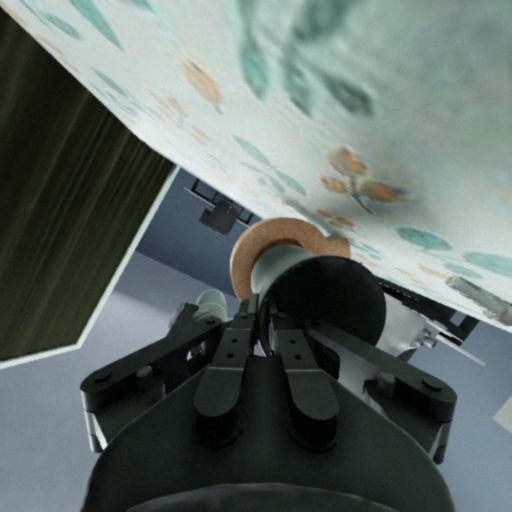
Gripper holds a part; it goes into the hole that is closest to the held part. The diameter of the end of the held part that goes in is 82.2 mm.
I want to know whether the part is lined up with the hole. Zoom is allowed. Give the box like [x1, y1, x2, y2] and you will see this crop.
[210, 220, 350, 360]
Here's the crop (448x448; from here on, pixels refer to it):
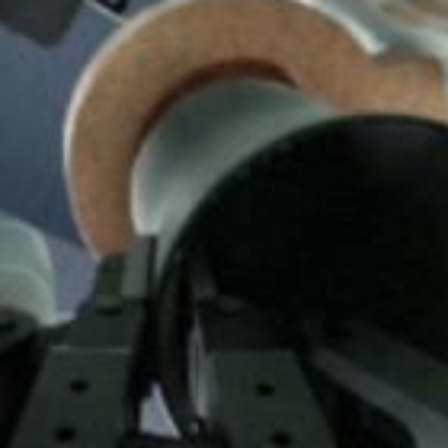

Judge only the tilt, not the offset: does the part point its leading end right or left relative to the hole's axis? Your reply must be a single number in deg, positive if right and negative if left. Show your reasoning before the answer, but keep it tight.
Leading end at [241, 188]
50 mm back along its center line: [288, 241]
If it were straight, that would be at [297, 248]
The difference has a component of 9.3 px left
At about 3.32 px/mm, that's 9.3 / 3.32 = 2.8 mm
Its back end leans asin(2.8 / 50) = 3° that way, so its leading end points right
Answer: 3

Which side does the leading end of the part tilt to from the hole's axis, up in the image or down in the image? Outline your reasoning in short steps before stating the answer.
Leading end at [241, 188]
50 mm back along its center line: [288, 241]
If it were straight, that would be at [297, 248]
The difference has a component of 7.1 px up in the image
At about 3.25 px/mm, that's 7.1 / 3.25 = 2.2 mm
Its back end leans asin(2.2 / 50) = 3° that way, so its leading end points down in the image
Answer: Down

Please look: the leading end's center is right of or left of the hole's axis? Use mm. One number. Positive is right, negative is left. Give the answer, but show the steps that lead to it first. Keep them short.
Leading end at [241, 188], hole at [239, 166]
Gap along the axis ≈ 14.5 mm
Pushed straight in, it lands at [229, 176]
Its miss has a component of 9.5 px left
Scale that way ≈ 2.45 px/mm
Offset = 9.5 / 2.45 = 3.9 mm
Answer: -3.9

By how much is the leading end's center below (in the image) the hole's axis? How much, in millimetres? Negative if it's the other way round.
3.9

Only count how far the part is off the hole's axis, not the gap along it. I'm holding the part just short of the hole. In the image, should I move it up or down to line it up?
up

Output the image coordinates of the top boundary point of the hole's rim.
[243, 58]

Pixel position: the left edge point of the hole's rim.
[132, 172]

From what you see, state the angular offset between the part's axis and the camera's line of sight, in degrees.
23 degrees
